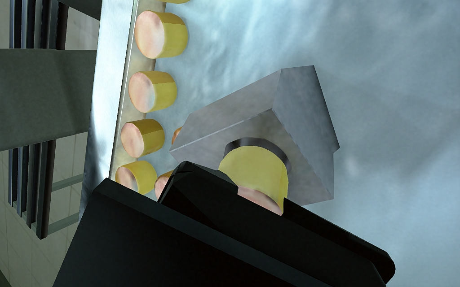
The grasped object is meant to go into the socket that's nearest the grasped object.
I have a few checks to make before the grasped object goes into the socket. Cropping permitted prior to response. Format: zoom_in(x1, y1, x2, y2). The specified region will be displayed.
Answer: zoom_in(190, 100, 320, 230)
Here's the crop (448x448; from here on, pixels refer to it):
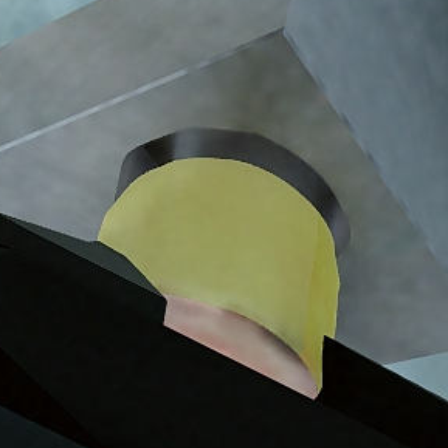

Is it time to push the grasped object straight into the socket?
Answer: Yes. It's lined up and straight, so push it straight in.

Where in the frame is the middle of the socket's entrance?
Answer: (229,215)

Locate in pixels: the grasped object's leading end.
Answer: (225,226)

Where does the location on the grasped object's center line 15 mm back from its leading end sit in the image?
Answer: (209,293)

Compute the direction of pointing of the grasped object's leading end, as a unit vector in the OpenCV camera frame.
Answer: [0.24, -0.65, 0.73]

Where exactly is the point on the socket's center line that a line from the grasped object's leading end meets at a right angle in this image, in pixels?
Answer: (226,225)

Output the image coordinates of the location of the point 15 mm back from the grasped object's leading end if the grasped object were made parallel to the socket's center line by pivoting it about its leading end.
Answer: (209,294)

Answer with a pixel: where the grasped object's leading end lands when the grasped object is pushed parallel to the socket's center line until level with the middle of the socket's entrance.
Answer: (228,217)
